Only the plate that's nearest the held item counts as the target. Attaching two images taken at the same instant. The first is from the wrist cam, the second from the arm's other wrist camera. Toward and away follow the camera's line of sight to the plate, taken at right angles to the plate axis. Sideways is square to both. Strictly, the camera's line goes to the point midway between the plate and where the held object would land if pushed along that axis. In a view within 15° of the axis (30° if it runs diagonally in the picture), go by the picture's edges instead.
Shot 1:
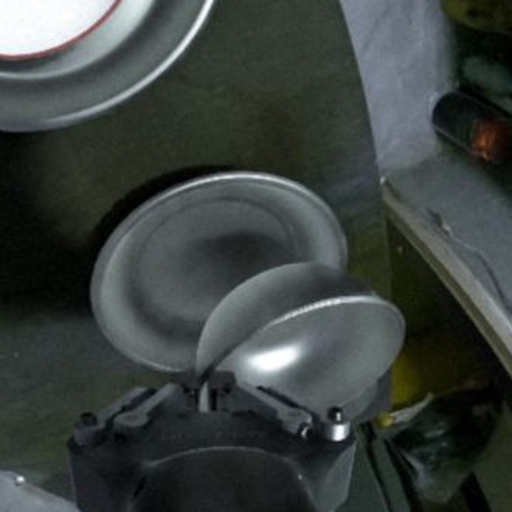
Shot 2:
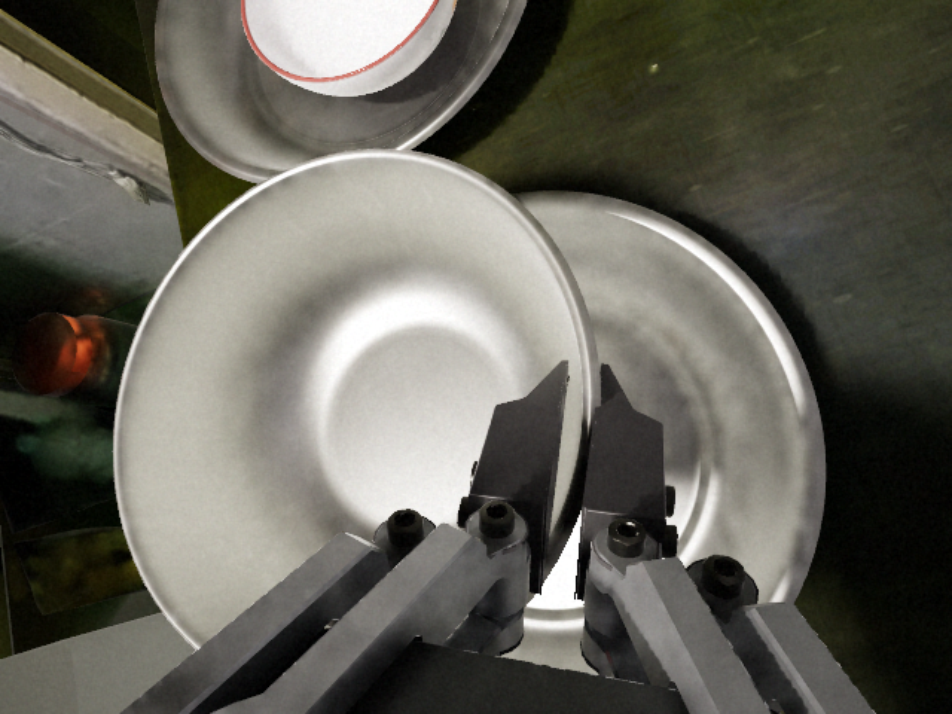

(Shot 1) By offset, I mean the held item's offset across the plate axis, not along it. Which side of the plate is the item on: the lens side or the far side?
the far side
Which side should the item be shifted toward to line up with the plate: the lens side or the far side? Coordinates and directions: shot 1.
the lens side
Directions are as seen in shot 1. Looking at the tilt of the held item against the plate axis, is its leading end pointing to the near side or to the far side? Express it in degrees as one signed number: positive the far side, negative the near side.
-3
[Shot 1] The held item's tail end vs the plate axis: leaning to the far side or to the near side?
Far side
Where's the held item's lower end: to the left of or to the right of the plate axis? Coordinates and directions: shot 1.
Right
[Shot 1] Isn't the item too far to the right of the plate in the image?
Yes
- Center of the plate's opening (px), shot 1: (226, 296)
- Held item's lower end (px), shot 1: (276, 311)
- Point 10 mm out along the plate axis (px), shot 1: (230, 307)
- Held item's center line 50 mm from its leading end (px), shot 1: (305, 377)
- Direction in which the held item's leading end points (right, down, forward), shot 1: [-0.19, -0.72, 0.66]
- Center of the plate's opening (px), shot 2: (520, 450)
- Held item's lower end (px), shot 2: (417, 425)
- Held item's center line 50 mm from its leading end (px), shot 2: (324, 402)
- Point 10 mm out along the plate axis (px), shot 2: (512, 449)
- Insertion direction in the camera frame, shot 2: [0.31, 0.15, 0.94]
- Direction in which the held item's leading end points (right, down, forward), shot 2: [0.34, 0.20, 0.92]
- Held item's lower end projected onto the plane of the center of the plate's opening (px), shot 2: (435, 428)
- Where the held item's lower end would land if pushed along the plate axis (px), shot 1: (269, 295)
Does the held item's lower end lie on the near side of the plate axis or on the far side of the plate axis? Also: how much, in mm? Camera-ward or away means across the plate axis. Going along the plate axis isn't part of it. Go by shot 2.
Far side, 28.5 mm
